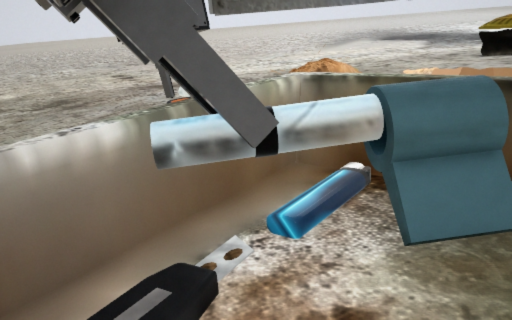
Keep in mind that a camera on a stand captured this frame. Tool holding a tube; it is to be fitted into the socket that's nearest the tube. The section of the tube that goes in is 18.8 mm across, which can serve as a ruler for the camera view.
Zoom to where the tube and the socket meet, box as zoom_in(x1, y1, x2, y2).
zoom_in(190, 0, 420, 230)
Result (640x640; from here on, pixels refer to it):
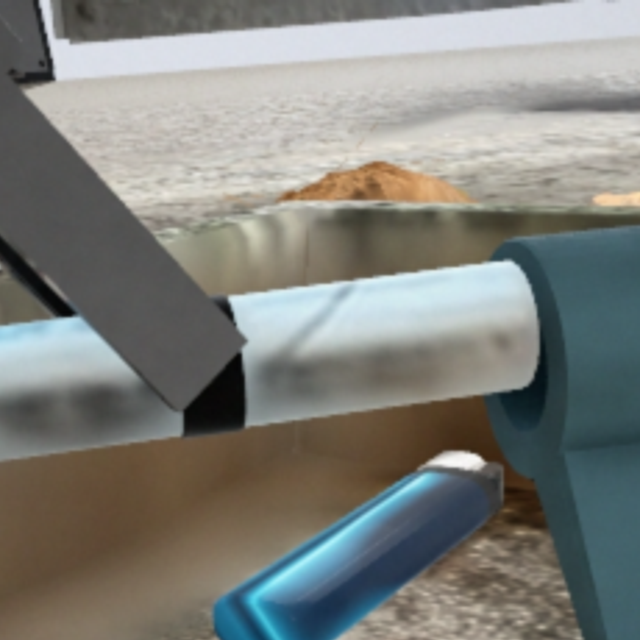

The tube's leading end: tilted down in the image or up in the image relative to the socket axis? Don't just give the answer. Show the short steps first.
Leading end at [515, 324]
50 mm back along its center line: [179, 371]
If it were straight, that would be at [178, 360]
The difference has a component of 10.5 px down in the image
At about 7.02 px/mm, that's 10.5 / 7.02 = 1.5 mm
Its back end leans asin(1.5 / 50) = 2° that way, so its leading end points up in the image
=> up

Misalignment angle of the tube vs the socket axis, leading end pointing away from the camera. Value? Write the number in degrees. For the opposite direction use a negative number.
-1

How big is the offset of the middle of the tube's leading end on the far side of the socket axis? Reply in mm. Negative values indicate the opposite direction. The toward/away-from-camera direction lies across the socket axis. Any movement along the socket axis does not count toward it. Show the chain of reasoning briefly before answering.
Leading end at [515, 324], socket at [518, 360]
Gap along the axis ≈ 0.9 mm
Pushed straight in, it lands at [521, 323]
Its miss has a component of 6.4 px toward the camera
Scale that way ≈ 2.51 px/mm
Offset = 6.4 / 2.51 = 2.5 mm
=> -2.5
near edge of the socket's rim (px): [546, 358]
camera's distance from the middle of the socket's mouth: 20.2 cm
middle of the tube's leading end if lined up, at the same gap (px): [512, 361]
